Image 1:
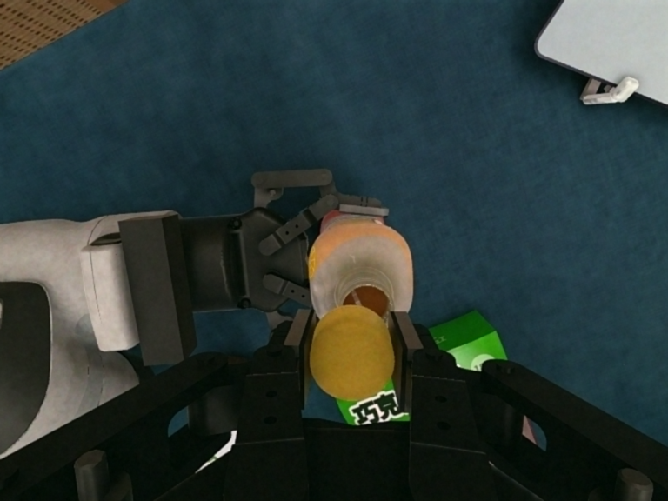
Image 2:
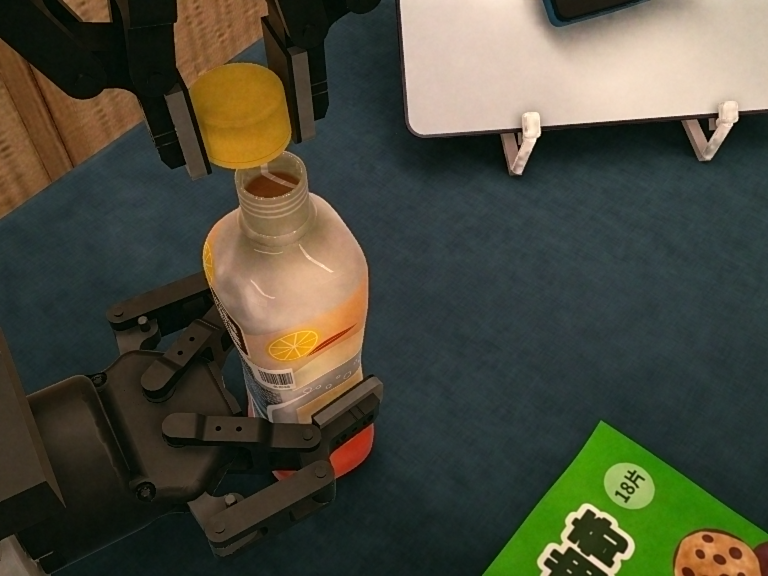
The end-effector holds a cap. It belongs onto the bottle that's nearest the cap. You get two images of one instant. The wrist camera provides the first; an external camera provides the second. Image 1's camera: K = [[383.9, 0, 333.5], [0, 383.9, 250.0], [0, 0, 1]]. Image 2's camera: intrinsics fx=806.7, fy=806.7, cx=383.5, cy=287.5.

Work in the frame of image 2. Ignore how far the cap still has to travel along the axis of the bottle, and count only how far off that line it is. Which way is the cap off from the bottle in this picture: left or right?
left
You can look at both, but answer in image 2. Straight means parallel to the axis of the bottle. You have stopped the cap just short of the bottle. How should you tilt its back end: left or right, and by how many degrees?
Right, 2°
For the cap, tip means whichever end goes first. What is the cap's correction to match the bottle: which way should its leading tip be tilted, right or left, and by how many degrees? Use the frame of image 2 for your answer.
Left, 2 degrees
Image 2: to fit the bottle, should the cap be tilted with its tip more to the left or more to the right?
left
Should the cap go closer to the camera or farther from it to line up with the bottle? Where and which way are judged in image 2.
Farther
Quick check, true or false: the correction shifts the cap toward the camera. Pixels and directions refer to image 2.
False
